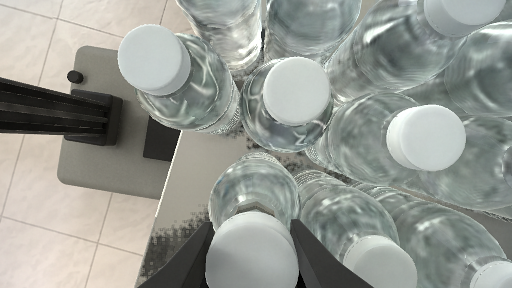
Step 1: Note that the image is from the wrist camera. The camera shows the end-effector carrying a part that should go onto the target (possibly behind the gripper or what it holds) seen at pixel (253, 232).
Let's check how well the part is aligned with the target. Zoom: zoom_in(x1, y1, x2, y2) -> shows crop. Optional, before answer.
zoom_in(160, 138, 310, 288)
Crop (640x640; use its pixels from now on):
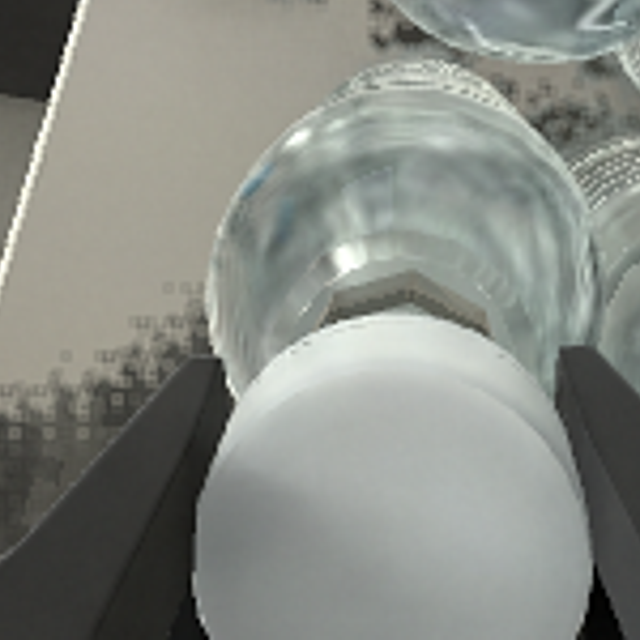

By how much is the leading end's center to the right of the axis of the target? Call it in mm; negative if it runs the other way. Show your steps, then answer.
Leading end at (395, 490), target at (399, 402)
Gap along the axis ≈ 30.1 mm
Pushed straight on, it lands at (402, 387)
Its miss has a component of 2.7 px right
Scale that way ≈ 9.92 px/mm
Offset = 2.7 / 9.92 = 0.3 mm
So: +0.3

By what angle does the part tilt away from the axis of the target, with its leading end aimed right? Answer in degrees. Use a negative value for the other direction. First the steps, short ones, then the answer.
Leading end at (395, 490)
10 mm back along its center line: (392, 542)
If it were straight, that would be at (392, 538)
The difference has a component of 0.6 px right
At about 13.94 px/mm, that's 0.6 / 13.94 = 0.0 mm
Its tail end leans asin(0.0 / 10) = 0° that way
So: 0

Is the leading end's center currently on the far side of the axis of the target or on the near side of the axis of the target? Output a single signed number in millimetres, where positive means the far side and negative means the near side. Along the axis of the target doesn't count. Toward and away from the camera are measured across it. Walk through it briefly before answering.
Leading end at (395, 490), target at (399, 402)
Gap along the axis ≈ 30.1 mm
Pushed straight on, it lands at (402, 387)
Its miss has a component of 15.2 px to the near side
Scale that way ≈ 9.9 px/mm
Offset = 15.2 / 9.9 = 1.5 mm
So: -1.5

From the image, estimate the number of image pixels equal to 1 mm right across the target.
9.9

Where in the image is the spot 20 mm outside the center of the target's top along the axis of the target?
(393, 467)

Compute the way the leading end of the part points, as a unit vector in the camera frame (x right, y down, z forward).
[0.01, -0.04, 1.00]

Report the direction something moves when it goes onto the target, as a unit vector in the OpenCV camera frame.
[0.01, -0.01, 1.00]

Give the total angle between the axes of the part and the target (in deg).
2
